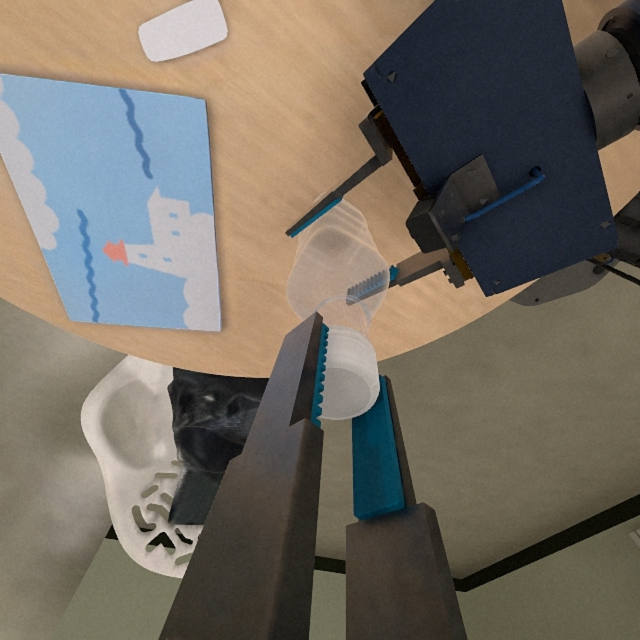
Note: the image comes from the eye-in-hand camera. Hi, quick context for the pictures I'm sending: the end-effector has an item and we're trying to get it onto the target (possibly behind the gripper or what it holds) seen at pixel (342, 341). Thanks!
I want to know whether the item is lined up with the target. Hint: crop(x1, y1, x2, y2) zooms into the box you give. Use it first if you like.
crop(250, 240, 410, 400)
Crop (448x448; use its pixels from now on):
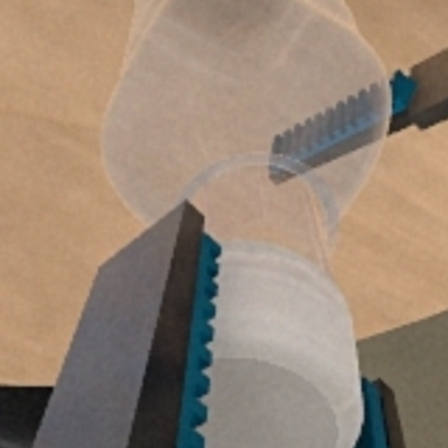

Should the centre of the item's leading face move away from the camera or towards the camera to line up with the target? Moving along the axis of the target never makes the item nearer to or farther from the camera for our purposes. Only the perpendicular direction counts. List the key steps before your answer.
Leading end at (239, 319), target at (257, 283)
Gap along the axis ≈ 18.4 mm
Pushed straight on, it lands at (235, 249)
Its miss has a component of 35.8 px towards the camera
Scale that way ≈ 4.68 px/mm
Offset = 35.8 / 4.68 = 7.6 mm
So: Away

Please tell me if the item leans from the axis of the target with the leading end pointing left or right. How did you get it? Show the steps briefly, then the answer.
Leading end at (239, 319)
20 mm back along its center line: (235, 421)
If it were straight, that would be at (245, 420)
The difference has a component of 10.6 px left
At about 7.75 px/mm, that's 10.6 / 7.75 = 1.4 mm
Its back end leans asin(1.4 / 20) = 4° that way, so its leading end points right
So: Right

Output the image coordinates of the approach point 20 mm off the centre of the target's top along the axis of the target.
(265, 363)
